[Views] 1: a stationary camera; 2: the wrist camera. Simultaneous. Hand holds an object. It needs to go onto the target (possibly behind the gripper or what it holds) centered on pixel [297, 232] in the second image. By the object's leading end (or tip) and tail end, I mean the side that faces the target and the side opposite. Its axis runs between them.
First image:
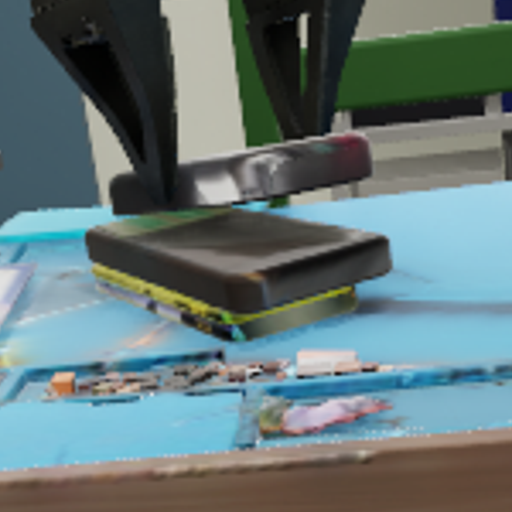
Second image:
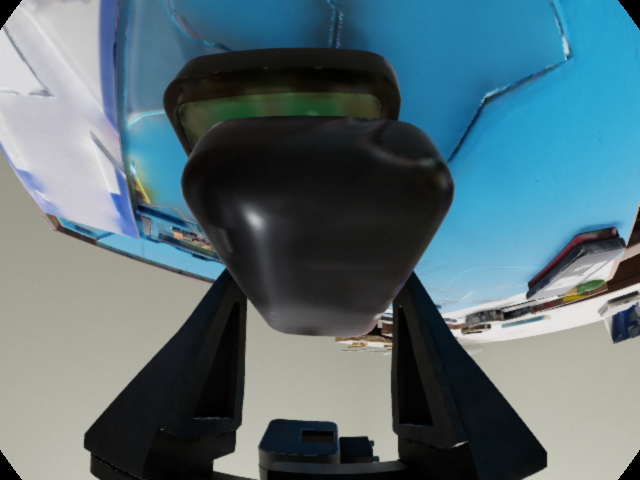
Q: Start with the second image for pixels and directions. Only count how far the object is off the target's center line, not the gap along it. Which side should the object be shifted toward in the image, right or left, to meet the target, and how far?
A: Left, 7.4 mm
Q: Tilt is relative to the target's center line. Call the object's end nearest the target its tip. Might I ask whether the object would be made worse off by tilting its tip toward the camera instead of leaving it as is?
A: No
